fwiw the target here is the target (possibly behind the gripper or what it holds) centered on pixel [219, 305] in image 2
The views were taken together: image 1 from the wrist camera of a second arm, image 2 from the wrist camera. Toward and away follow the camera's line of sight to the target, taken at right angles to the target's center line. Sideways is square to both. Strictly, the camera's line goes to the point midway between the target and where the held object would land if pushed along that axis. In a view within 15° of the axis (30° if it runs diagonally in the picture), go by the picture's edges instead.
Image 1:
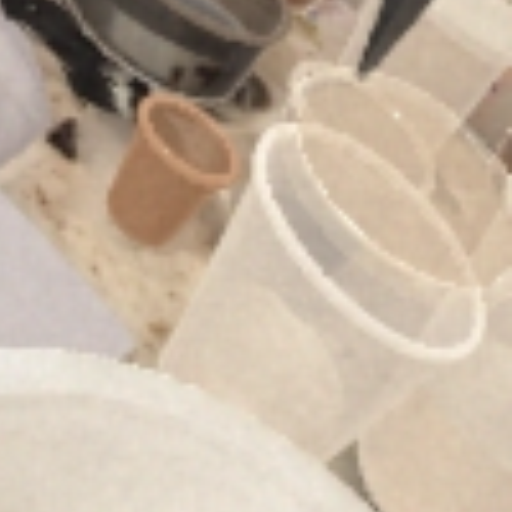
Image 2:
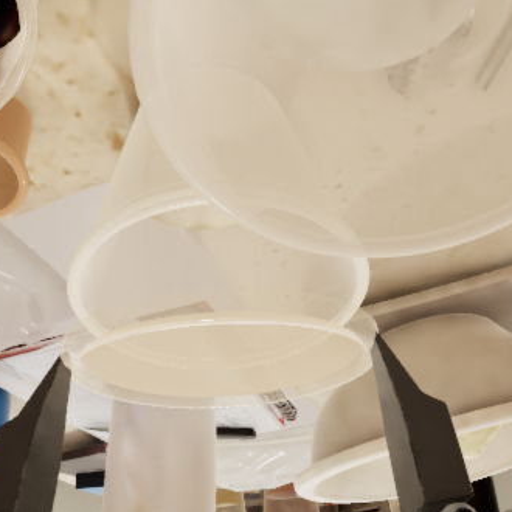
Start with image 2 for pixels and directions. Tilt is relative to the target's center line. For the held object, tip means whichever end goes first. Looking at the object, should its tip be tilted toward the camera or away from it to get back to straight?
away
